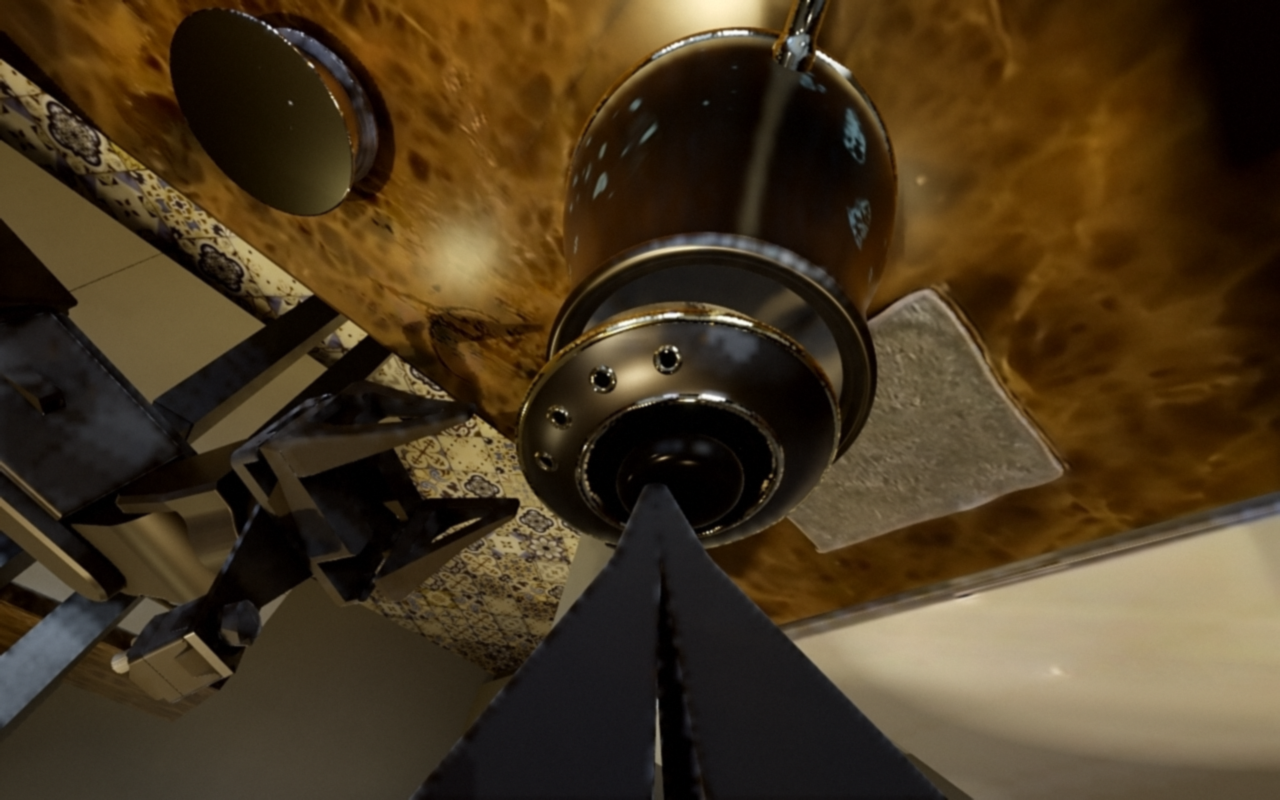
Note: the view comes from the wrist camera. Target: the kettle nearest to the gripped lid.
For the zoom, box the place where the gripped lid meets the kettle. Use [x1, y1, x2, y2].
[390, 100, 1080, 790]
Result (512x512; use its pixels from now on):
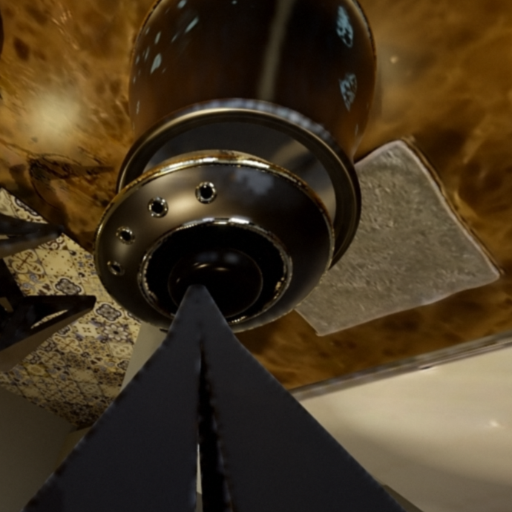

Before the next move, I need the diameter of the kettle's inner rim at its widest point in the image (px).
227 px

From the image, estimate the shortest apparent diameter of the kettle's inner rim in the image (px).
178 px

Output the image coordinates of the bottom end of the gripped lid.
[209, 235]

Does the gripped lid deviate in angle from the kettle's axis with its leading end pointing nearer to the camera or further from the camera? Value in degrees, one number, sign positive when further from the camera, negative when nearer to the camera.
1

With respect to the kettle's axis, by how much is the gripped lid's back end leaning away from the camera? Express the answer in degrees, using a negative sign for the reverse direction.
-1

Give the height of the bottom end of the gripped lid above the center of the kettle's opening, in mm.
8 mm

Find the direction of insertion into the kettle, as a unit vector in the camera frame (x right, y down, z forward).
[0.17, -0.62, 0.77]

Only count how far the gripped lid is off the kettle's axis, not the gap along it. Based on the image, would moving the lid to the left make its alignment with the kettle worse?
Yes

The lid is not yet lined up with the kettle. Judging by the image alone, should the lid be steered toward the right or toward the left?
Toward the right

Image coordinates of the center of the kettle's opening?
[230, 222]

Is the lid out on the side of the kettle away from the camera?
Yes

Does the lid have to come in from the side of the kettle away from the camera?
Yes

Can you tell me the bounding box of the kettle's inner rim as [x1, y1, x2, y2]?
[124, 116, 351, 296]

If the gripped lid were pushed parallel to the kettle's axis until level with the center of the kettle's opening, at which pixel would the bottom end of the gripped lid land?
[212, 222]

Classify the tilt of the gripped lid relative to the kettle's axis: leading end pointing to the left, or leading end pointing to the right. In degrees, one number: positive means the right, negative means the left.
-10

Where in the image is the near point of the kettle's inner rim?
[248, 115]

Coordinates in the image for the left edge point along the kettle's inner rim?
[122, 206]

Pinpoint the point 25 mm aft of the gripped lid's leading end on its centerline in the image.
[215, 287]
